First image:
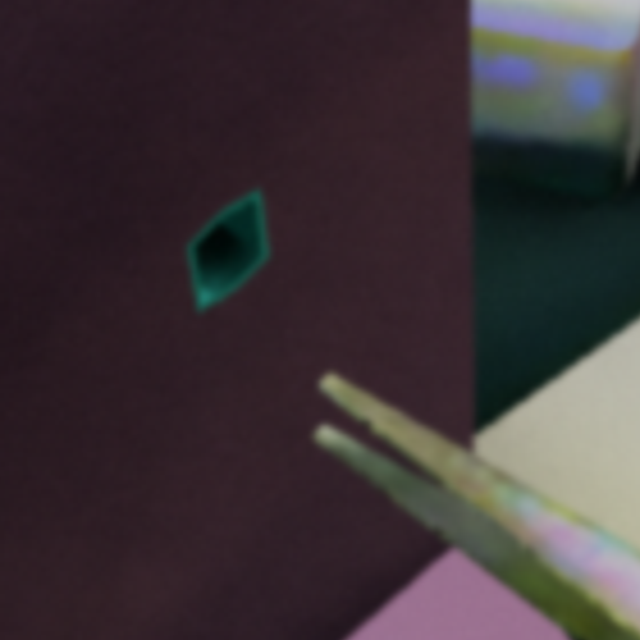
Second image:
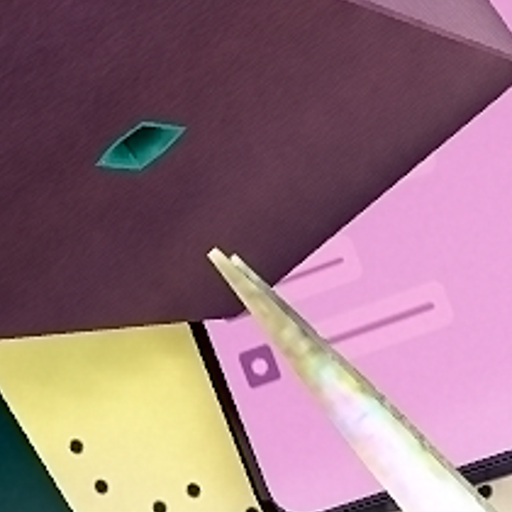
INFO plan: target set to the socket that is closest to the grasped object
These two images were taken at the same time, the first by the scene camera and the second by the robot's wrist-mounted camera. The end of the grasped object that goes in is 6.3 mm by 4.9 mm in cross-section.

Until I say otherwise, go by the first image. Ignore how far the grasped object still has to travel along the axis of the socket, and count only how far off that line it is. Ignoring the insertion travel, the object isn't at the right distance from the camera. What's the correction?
Bring it closer to the camera.
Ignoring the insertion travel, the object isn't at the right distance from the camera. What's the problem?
It's too far from the camera.
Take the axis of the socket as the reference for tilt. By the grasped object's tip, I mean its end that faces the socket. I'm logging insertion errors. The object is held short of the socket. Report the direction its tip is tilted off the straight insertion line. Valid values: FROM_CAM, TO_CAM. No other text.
TO_CAM
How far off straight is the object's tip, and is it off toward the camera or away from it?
2.9°, toward the camera
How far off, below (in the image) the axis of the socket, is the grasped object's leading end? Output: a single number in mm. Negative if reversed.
5.0
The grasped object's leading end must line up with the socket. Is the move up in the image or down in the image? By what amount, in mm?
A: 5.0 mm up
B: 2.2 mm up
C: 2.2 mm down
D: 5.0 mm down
A
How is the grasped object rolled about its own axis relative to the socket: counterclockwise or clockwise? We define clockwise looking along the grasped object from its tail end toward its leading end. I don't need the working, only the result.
Clockwise
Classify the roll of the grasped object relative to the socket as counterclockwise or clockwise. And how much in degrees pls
Clockwise, 12.5°
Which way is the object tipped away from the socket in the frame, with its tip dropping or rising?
dropping
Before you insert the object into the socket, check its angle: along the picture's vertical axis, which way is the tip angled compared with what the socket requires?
Down
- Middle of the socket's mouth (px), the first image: (228, 251)
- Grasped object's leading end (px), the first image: (321, 405)
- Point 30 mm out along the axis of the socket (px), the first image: (515, 470)
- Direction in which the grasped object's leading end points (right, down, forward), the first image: [-0.74, -0.54, 0.39]
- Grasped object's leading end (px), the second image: (221, 253)
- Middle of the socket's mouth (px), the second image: (141, 146)
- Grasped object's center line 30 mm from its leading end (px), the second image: (395, 451)
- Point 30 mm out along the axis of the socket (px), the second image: (306, 369)
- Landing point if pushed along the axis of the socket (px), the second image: (155, 164)
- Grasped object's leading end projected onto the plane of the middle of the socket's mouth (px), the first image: (210, 318)
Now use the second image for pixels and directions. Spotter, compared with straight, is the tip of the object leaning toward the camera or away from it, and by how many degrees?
Away from the camera, 1.6°
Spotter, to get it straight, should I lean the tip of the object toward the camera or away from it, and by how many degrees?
Toward the camera, 1.6°
